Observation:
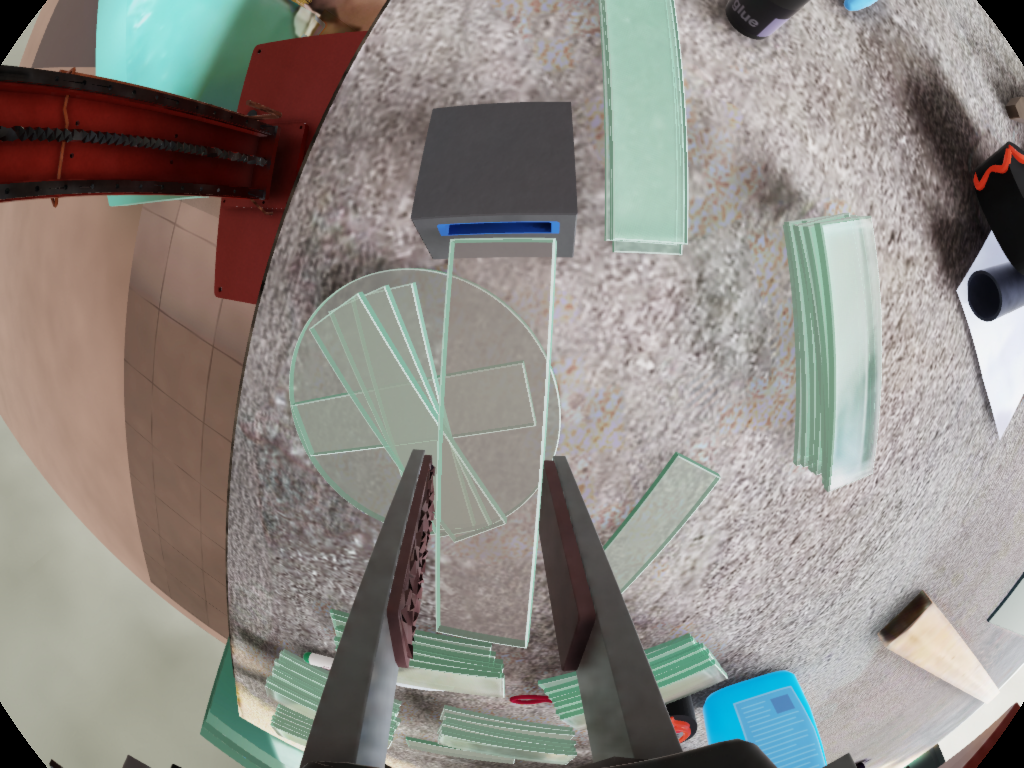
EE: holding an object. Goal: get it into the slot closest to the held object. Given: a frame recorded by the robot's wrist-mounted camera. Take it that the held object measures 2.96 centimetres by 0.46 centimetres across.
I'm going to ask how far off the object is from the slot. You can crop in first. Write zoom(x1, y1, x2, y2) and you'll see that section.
zoom(280, 110, 860, 690)
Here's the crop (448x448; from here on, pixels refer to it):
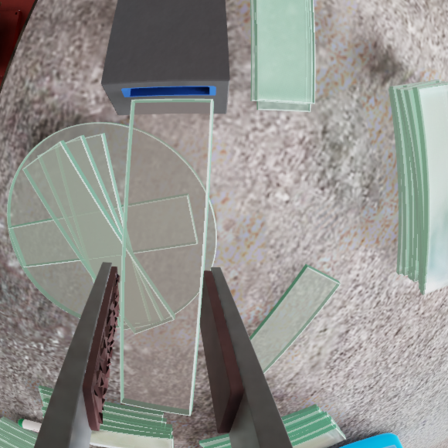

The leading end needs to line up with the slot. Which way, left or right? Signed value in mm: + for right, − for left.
-2

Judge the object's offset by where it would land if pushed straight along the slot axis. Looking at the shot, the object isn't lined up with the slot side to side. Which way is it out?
Right

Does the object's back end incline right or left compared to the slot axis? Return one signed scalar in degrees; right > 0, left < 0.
-1

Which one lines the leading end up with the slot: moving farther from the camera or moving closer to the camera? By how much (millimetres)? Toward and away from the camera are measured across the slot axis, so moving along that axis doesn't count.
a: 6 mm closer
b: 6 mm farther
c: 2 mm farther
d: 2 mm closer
c

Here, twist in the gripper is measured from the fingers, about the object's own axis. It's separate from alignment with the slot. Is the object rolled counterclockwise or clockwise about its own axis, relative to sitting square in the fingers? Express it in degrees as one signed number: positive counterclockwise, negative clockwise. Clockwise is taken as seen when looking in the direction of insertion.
15

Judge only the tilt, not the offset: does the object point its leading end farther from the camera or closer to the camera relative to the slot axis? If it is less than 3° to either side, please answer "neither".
Closer

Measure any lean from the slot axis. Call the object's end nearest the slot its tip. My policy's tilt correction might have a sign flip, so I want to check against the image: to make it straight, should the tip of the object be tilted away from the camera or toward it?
The tip should be tilted away from the camera.

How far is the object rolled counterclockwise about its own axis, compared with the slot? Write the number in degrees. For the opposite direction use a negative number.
5

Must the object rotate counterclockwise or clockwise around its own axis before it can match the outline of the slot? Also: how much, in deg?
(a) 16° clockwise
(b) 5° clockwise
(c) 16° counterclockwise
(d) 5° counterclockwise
b
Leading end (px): (172, 100)
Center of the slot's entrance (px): (168, 91)
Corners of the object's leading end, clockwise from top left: (130, 99), (212, 98), (213, 102), (135, 102)
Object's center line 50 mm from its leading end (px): (163, 239)
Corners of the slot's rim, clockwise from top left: (126, 88), (209, 86), (209, 94), (130, 96)
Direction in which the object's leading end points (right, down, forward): [0.06, -1.00, -0.04]
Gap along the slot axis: 5 mm
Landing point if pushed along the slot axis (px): (172, 88)
